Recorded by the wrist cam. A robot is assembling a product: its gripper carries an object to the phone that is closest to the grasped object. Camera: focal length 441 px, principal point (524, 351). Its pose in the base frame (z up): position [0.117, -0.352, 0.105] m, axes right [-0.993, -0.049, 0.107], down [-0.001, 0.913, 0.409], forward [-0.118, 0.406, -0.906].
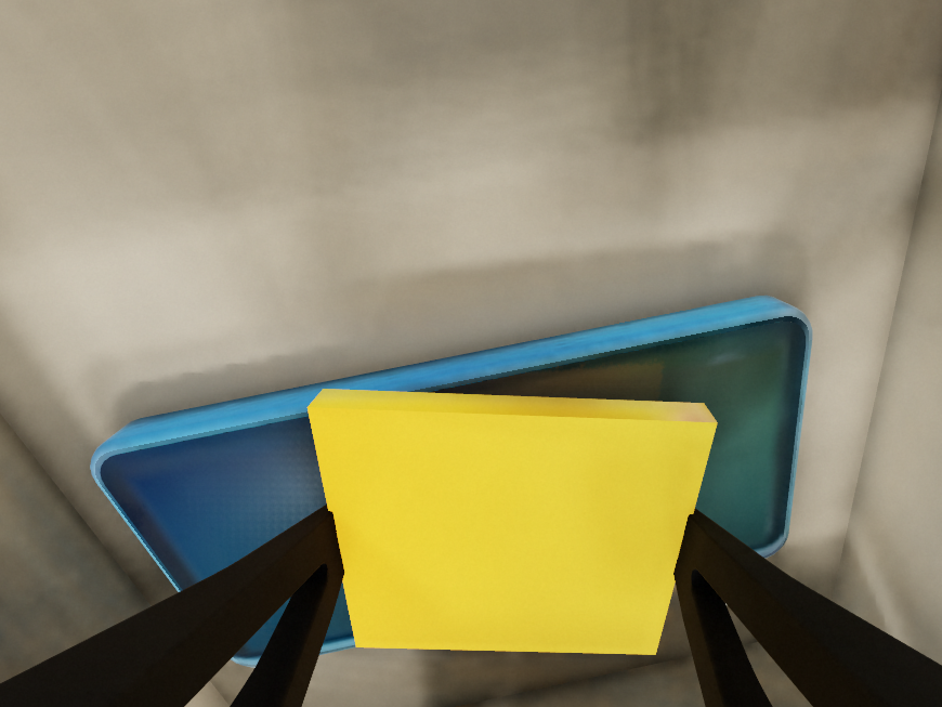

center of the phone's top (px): (490, 514)
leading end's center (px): (510, 526)
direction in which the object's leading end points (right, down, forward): [0.01, -0.42, 0.91]
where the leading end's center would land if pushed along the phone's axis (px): (508, 510)

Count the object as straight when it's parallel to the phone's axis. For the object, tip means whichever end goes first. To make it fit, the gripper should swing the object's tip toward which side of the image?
Left

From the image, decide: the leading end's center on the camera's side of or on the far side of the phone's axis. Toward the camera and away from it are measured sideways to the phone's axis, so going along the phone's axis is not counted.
camera's side

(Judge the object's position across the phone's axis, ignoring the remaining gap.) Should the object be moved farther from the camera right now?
Yes

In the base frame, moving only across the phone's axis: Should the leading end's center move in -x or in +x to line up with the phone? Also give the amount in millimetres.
4.8 mm +x

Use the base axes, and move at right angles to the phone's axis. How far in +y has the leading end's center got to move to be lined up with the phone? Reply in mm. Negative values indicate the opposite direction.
1.1

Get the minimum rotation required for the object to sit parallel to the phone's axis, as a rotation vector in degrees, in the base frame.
[1, -7, 0]

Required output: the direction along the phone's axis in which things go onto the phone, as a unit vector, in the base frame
[0.00, 0.00, -1.00]

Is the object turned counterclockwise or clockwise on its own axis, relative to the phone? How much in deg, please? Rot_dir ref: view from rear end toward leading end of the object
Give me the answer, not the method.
11° clockwise

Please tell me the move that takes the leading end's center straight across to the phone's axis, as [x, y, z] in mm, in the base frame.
[4.8, 1.1, 0.0]
